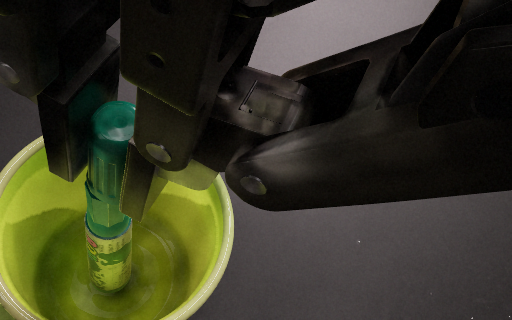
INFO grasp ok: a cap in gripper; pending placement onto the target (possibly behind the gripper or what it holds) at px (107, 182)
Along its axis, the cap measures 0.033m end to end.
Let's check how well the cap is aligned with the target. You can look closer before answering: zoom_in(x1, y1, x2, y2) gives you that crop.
zoom_in(60, 100, 180, 220)
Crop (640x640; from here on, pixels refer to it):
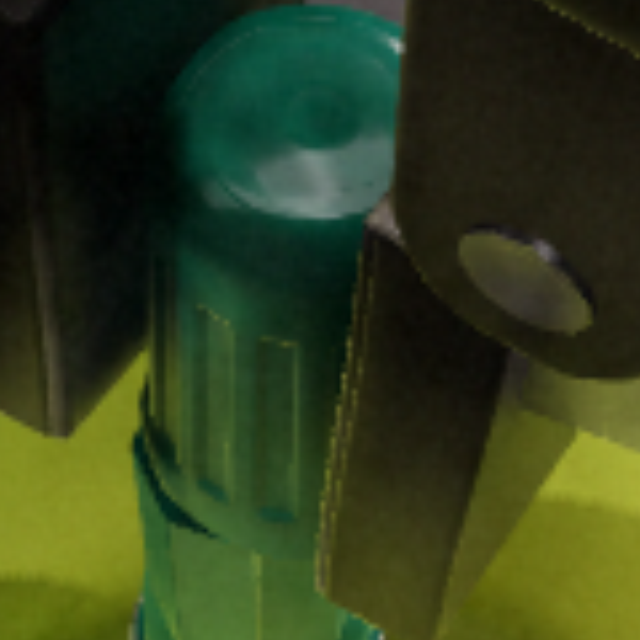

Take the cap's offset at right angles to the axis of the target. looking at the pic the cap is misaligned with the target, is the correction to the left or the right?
to the left

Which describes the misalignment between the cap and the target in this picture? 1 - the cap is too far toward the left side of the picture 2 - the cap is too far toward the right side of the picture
2

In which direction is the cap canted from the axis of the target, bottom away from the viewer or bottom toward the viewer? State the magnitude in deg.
1° away
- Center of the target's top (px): (254, 441)
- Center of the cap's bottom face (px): (308, 418)
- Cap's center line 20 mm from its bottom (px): (312, 254)
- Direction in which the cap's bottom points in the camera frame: [-0.27, 0.44, 0.86]
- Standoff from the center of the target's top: 3 mm
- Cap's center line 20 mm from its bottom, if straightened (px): (312, 249)
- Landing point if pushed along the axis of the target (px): (308, 437)
